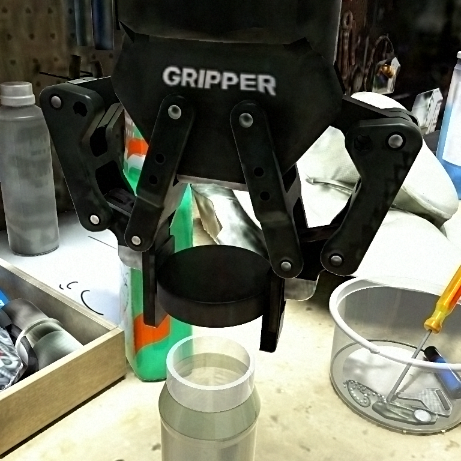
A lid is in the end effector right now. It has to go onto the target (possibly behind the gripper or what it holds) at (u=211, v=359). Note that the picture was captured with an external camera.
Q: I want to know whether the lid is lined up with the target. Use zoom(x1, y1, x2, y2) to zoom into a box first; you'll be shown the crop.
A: zoom(100, 250, 280, 430)
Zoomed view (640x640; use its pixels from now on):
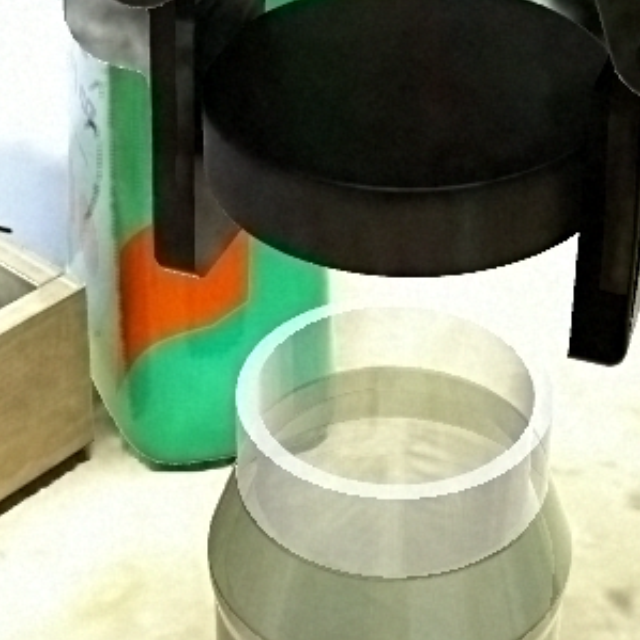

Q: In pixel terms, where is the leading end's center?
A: (412, 155)

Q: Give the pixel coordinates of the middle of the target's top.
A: (395, 389)

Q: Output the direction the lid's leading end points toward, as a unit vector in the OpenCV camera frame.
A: [-0.02, 0.90, 0.43]

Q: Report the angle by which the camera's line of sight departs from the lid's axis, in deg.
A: 57

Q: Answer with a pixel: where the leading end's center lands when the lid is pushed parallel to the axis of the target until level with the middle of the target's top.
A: (405, 377)

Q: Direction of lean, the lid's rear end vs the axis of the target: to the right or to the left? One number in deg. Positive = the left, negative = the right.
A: 1

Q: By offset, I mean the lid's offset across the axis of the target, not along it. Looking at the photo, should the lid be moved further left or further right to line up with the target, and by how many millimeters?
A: Further left, 1.1 mm

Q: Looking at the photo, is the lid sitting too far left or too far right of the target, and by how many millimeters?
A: Too far right, 1.1 mm

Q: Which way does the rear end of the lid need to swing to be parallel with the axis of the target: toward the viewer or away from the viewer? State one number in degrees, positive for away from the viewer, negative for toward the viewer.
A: 1

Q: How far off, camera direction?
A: 2.5 mm too far from the camera.

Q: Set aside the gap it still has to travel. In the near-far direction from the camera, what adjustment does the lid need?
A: Move it nearer the camera.

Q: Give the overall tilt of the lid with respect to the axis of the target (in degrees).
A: 2
